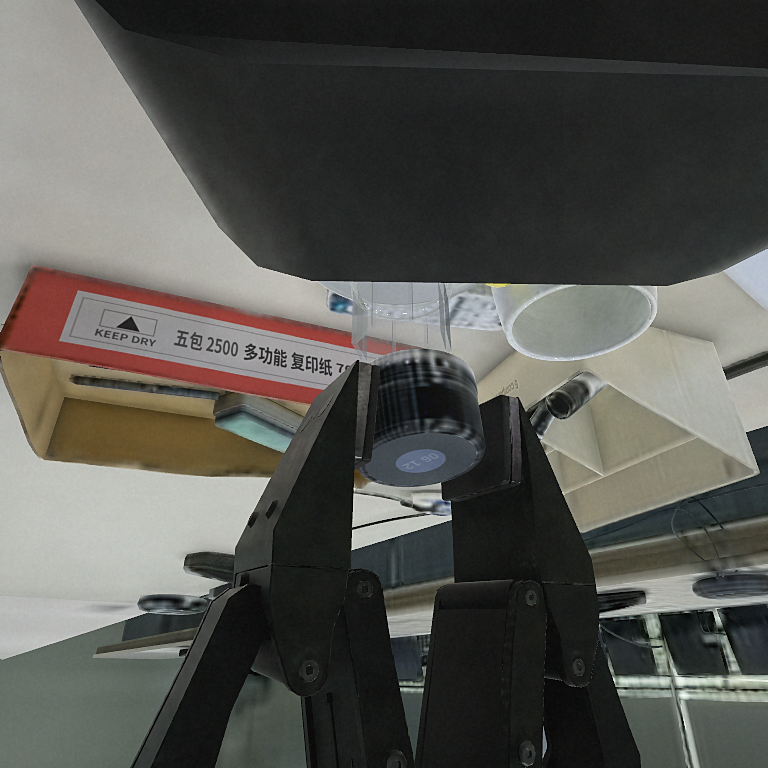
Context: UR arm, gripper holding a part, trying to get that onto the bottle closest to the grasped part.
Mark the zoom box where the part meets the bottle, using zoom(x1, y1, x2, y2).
zoom(240, 270, 480, 510)
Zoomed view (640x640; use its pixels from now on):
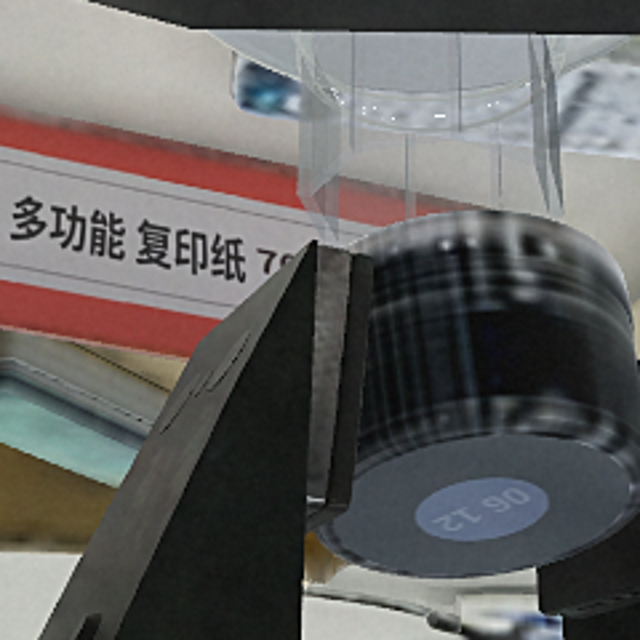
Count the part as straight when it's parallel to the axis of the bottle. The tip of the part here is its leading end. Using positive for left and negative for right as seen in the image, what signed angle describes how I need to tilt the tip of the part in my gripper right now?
-5.1°
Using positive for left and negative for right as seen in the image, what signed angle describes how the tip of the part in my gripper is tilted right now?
5.1°
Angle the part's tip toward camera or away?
toward
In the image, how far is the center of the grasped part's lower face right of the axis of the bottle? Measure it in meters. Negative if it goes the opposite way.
+0.002
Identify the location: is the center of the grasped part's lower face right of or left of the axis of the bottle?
Right
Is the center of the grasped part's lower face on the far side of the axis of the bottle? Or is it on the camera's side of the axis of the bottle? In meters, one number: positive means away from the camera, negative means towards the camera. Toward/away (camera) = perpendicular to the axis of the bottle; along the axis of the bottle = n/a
-0.002
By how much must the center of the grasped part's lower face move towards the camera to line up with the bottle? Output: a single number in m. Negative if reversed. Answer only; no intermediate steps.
-0.002
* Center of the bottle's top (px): [431, 206]
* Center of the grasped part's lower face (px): [454, 314]
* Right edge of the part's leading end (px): [625, 297]
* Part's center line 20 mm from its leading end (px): [481, 507]
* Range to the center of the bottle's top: 14.7 cm
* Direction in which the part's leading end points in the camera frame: [-0.09, -0.82, 0.57]
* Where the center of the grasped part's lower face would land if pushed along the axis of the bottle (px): [450, 196]
